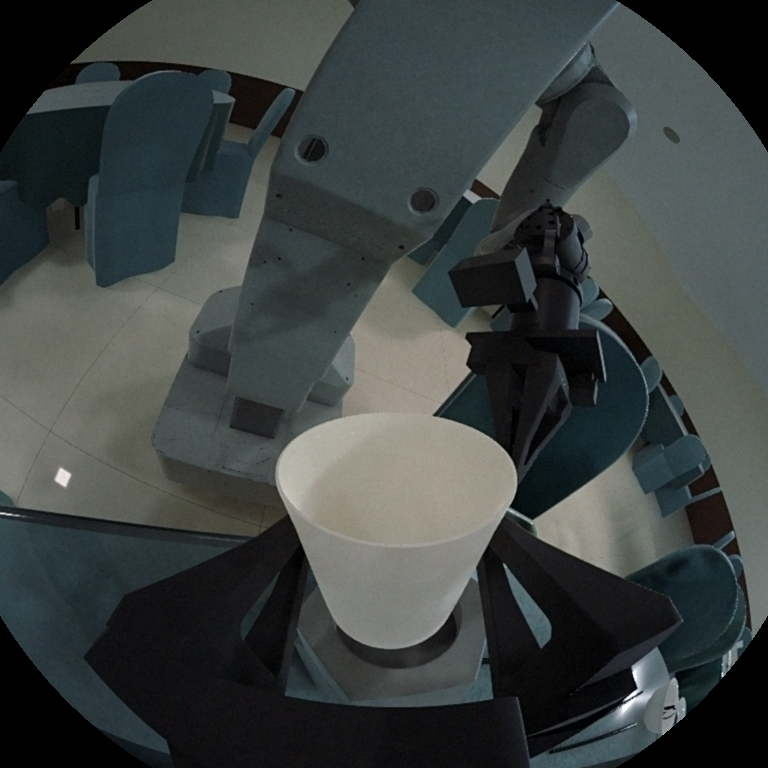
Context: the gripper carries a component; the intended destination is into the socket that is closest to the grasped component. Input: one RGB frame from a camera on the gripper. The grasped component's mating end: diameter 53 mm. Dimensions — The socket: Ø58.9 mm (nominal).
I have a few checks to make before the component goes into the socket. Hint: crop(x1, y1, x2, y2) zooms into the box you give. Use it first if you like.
crop(240, 360, 640, 760)
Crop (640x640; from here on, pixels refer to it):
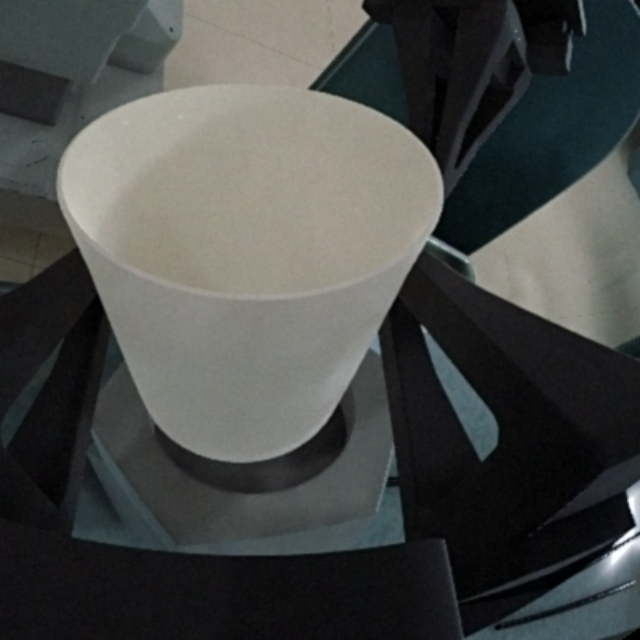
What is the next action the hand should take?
Move the component 4.0 mm right and 2.6 mm away from the camera. Then slide it straight in.
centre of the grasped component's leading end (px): [239, 383]
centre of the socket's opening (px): [252, 404]
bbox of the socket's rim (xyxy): [149, 330, 355, 493]
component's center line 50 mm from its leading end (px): [247, 249]
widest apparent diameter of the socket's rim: 206 px
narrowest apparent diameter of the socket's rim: 163 px
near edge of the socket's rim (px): [246, 494]
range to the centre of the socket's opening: 15.4 cm
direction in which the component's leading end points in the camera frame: [-0.02, 0.95, 0.30]
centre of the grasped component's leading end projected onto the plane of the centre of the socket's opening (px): [238, 410]
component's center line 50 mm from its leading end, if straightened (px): [245, 250]
